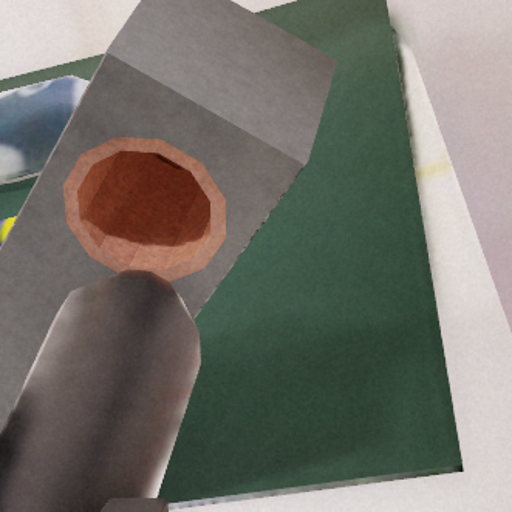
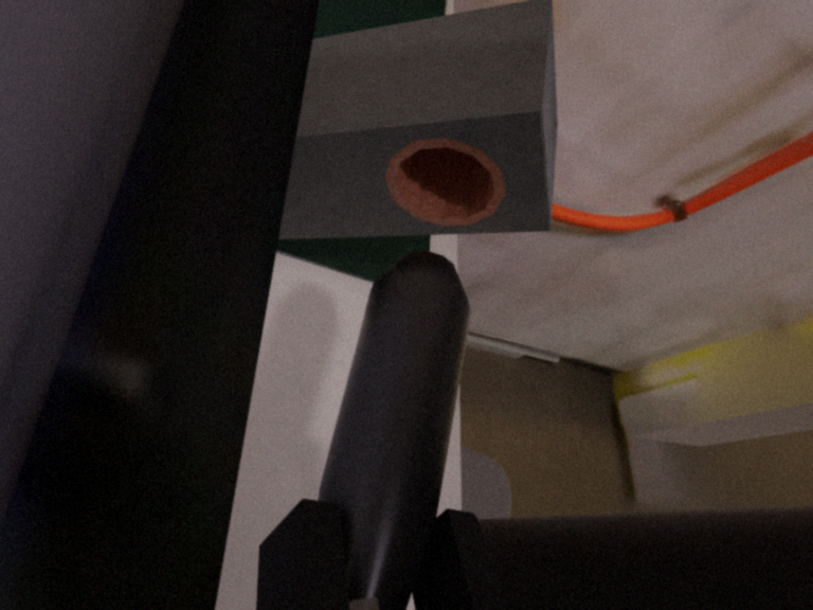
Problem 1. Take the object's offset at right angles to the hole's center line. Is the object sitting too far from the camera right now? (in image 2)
Yes

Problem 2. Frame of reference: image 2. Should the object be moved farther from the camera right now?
No

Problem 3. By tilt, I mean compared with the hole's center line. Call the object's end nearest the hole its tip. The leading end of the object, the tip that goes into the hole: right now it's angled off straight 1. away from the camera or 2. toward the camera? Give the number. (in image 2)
2

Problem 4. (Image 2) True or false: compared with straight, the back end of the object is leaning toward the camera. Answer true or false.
false

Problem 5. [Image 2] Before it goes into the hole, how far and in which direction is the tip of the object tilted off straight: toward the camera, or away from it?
2° toward the camera
